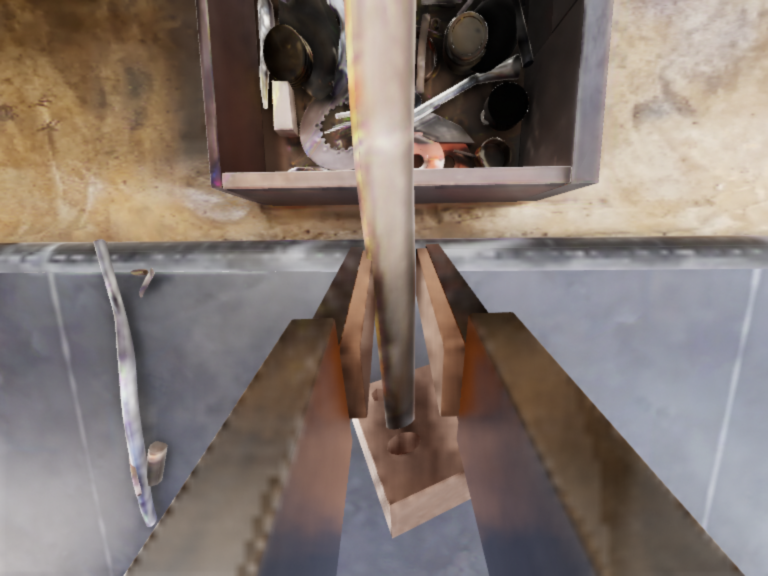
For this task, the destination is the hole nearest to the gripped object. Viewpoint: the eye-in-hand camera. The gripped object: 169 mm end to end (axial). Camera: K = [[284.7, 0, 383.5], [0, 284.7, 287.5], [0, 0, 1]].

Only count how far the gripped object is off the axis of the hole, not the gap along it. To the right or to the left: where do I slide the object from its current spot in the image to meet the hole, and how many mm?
To the right, 1 mm
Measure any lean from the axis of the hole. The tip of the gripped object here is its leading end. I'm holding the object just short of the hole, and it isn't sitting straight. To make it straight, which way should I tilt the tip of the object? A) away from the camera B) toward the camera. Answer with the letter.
A
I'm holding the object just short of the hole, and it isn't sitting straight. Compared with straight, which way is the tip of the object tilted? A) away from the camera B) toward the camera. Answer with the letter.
B
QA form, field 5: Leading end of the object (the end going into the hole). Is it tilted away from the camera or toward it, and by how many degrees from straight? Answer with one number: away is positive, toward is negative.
-2.9°
